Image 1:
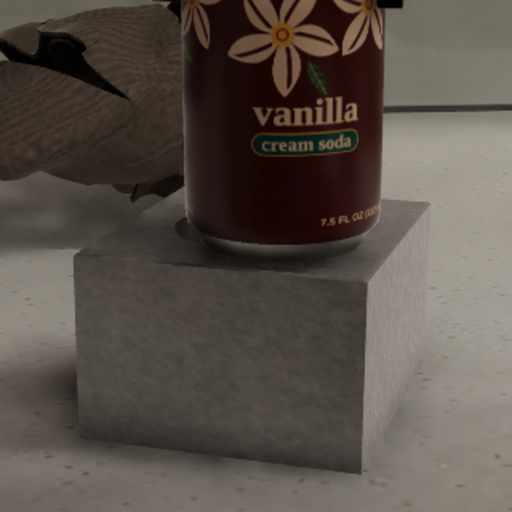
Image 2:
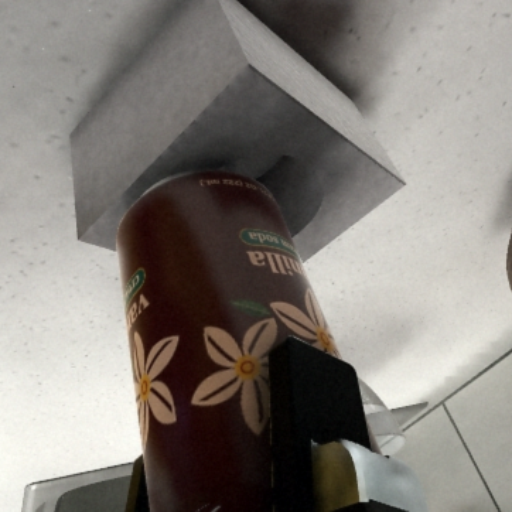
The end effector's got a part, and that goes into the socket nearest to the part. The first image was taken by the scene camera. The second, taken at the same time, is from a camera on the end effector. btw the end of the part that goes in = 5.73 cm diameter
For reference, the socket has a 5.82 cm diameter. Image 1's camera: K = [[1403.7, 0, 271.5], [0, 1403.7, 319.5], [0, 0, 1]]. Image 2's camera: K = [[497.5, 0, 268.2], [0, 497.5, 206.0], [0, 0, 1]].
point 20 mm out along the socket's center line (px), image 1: (268, 163)
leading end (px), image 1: (282, 241)
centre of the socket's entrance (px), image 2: (252, 211)
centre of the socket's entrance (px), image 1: (267, 227)
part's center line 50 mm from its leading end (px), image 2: (229, 338)

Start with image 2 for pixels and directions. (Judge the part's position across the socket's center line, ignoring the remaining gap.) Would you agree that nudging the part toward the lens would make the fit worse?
Yes

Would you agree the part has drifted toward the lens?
Yes
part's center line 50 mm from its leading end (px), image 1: (283, 72)
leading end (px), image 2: (196, 214)
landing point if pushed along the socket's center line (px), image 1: (282, 246)
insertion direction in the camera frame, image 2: [-0.29, -0.73, 0.61]
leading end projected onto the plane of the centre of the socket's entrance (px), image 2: (195, 211)
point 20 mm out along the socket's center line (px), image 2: (267, 252)
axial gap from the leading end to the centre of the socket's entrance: 1.4 mm
